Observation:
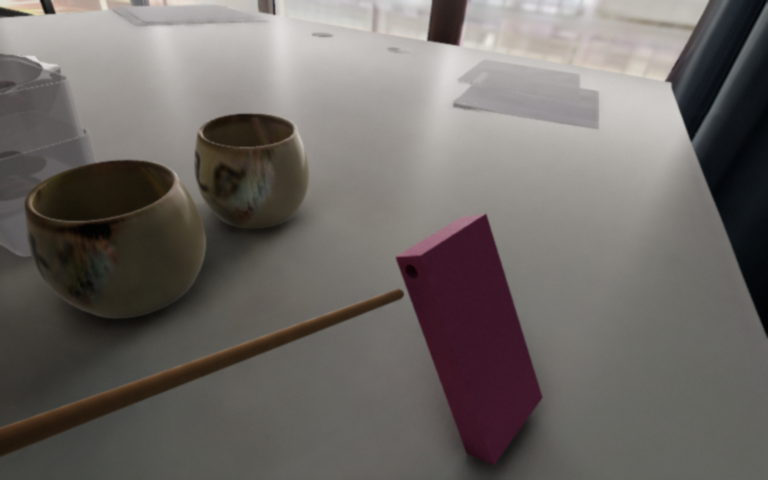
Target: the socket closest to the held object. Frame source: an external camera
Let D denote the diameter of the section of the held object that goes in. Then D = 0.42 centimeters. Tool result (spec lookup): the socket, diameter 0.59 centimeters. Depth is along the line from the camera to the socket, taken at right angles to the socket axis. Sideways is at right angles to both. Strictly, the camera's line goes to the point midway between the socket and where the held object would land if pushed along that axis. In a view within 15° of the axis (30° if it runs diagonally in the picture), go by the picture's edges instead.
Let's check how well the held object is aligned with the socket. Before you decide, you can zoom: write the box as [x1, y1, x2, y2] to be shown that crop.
[340, 220, 460, 340]
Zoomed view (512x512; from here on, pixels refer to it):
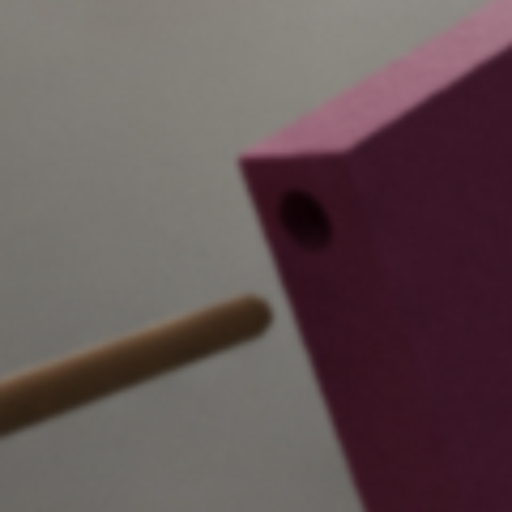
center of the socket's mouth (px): [305, 221]
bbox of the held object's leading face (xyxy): [254, 287, 280, 331]
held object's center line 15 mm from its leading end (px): [113, 366]
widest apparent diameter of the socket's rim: 70 px
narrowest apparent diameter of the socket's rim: 43 px
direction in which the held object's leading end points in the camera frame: [0.84, -0.24, 0.49]
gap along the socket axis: 6.7 mm
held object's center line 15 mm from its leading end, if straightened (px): [140, 397]
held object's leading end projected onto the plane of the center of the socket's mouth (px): [318, 273]
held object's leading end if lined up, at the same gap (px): [252, 256]

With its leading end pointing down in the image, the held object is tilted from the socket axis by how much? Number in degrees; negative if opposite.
12

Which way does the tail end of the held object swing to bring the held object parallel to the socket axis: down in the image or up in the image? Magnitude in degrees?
down, 12 deg

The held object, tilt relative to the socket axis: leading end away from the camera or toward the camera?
toward

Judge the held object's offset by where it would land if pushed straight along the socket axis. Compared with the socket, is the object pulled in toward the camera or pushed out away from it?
Pushed out

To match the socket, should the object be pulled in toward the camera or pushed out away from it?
Pulled in

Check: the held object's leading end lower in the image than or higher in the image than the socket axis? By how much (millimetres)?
lower, 4.3 mm
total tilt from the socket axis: 14 deg
